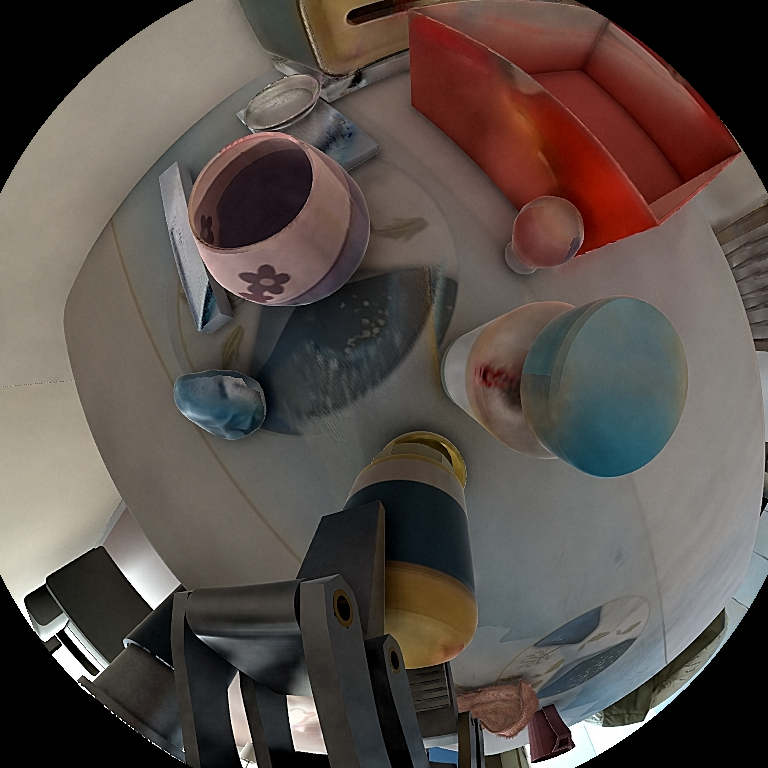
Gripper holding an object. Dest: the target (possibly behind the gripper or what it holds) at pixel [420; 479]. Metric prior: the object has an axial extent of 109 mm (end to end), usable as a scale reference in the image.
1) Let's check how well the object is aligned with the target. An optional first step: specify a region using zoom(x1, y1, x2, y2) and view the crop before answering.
zoom(190, 360, 520, 690)
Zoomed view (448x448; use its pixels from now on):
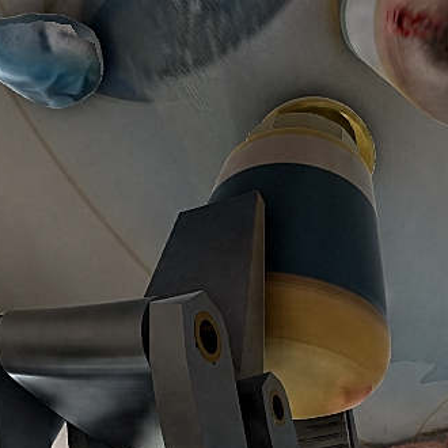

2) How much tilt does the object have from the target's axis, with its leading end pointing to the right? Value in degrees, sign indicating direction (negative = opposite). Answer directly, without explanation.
6

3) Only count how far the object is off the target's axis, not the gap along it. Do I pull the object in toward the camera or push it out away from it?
Push it out away from the camera, 4.9 mm.

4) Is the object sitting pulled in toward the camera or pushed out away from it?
Pulled in toward the camera, 4.9 mm.

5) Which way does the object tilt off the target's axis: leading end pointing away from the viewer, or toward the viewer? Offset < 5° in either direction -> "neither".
toward

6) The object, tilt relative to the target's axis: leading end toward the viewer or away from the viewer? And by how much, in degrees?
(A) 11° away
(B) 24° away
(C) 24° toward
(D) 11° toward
D
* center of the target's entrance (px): (312, 161)
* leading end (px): (299, 163)
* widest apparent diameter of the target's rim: 116 px
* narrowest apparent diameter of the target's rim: 104 px
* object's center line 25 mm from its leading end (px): (295, 198)
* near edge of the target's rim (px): (308, 106)
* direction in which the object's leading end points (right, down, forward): [0.15, -0.26, 0.95]
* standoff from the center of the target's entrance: 0.0126 m
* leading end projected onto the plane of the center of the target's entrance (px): (299, 153)
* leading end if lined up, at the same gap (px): (314, 172)
